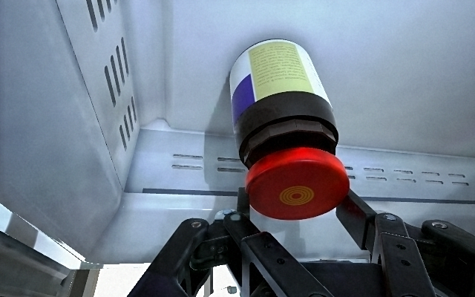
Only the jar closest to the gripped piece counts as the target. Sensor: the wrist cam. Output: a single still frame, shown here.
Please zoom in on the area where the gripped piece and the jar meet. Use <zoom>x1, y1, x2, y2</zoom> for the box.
<zoom>230, 80, 420, 270</zoom>
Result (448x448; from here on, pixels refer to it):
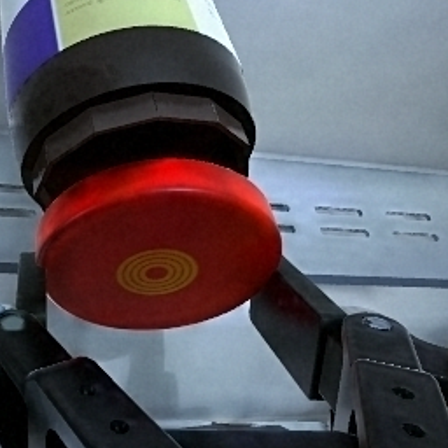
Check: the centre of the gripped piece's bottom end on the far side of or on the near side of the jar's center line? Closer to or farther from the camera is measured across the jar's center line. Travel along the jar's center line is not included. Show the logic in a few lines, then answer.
Leading end at (150, 239), jar at (141, 187)
Gap along the axis ≈ 8.8 mm
Pushed straight on, it lands at (144, 212)
Its miss has a component of 25.2 px to the far side
Scale that way ≈ 1.83 px/mm
Offset = 25.2 / 1.83 = 13.8 mm
Final answer: Far side
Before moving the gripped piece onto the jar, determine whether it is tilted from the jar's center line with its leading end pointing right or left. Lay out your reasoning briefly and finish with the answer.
Leading end at (150, 239)
10 mm back along its center line: (156, 270)
If it were straight, that would be at (158, 273)
The difference has a component of 1.2 px left
At about 3.83 px/mm, that's 1.2 / 3.83 = 0.3 mm
Its tail end leans asin(0.3 / 10) = 2° that way, so its leading end points right
Final answer: Right
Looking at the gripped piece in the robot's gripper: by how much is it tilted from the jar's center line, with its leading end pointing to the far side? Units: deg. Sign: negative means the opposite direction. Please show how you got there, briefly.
Leading end at (150, 239)
10 mm back along its center line: (156, 270)
If it were straight, that would be at (158, 273)
The difference has a component of 2.7 px to the near side
At about 1.52 px/mm, that's 2.7 / 1.52 = 1.8 mm
Its tail end leans asin(1.8 / 10) = 10° that way, so its leading end points to the far side
Final answer: 10
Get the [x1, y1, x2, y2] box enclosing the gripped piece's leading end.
[35, 157, 271, 301]
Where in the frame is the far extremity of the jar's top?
(152, 235)
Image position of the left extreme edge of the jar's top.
(38, 209)
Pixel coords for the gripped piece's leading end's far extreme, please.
(163, 299)
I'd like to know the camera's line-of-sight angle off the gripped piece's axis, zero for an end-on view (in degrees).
53
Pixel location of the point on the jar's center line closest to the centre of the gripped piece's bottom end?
(148, 215)
